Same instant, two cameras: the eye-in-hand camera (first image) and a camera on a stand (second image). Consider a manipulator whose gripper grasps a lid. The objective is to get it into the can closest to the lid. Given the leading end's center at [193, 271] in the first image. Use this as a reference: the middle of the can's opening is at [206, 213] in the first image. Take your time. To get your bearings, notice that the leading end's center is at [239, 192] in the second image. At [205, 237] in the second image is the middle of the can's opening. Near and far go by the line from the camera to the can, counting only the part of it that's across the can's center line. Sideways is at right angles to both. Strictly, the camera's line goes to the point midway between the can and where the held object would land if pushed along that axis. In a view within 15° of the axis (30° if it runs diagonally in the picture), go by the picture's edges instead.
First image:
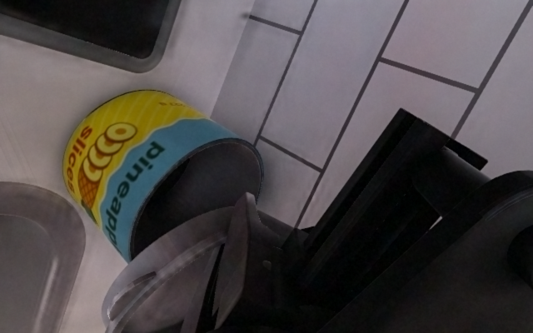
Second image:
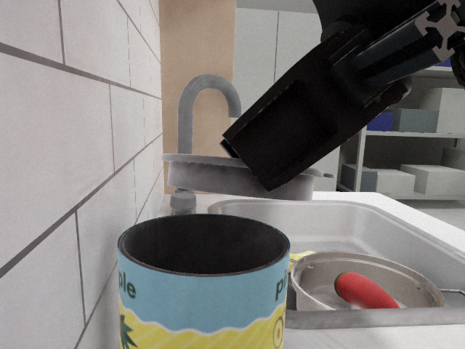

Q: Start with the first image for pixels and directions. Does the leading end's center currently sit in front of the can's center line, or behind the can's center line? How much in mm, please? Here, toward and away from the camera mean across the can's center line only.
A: 5 mm in front
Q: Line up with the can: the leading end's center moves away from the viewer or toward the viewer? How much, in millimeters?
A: 5 mm away
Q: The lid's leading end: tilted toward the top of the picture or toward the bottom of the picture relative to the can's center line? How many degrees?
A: 11° up
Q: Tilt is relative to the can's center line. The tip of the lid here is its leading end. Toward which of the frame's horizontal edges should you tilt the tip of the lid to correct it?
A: Toward the bottom edge
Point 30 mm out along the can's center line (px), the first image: [262, 260]
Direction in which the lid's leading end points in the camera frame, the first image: [-0.60, -0.61, 0.52]
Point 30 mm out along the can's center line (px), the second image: [207, 160]
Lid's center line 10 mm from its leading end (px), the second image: [242, 168]
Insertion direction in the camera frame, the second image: [-0.04, 0.98, 0.18]
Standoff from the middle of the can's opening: 15 mm
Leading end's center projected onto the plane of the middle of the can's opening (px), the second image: [237, 227]
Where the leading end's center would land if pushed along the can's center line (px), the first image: [167, 245]
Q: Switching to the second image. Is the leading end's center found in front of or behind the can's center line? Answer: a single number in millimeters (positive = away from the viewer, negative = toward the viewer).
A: 13
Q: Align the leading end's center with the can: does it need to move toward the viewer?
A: Yes
